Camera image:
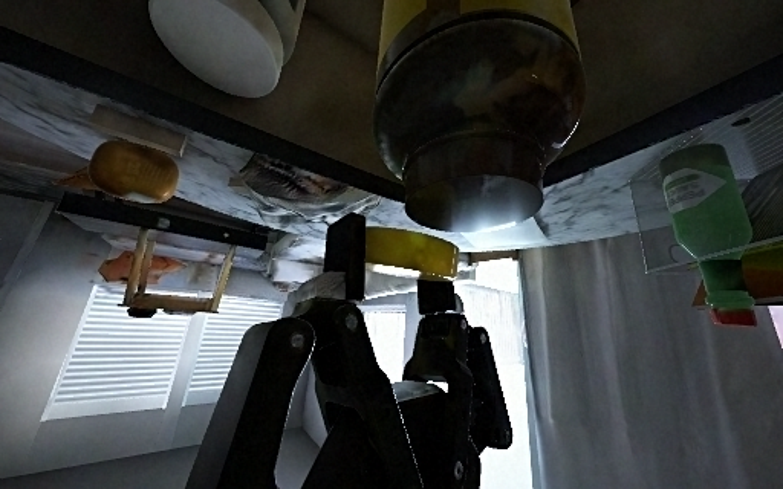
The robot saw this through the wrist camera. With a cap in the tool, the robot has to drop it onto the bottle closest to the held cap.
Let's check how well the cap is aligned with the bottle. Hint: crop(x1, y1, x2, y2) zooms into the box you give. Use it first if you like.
crop(210, 49, 650, 489)
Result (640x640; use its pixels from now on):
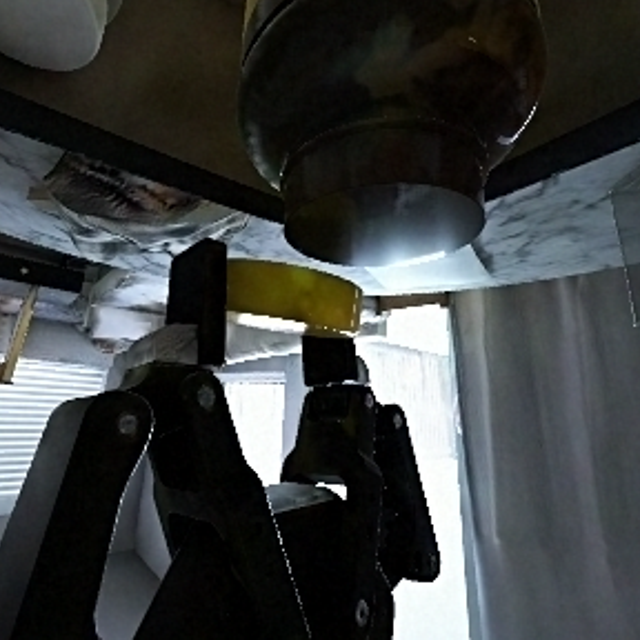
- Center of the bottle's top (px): (377, 236)
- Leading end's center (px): (279, 282)
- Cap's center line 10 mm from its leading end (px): (274, 310)
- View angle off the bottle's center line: 66°
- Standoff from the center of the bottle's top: 4.3 mm

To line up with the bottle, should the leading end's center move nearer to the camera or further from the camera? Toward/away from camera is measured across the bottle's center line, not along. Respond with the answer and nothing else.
Nearer

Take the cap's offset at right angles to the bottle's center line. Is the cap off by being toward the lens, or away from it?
Away from the lens, 28.6 mm.

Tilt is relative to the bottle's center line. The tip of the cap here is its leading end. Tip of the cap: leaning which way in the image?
Right

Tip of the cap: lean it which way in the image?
Left

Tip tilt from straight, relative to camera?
5° toward the camera.

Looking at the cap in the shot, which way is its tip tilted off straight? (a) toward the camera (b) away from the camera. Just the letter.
a
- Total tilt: 8°
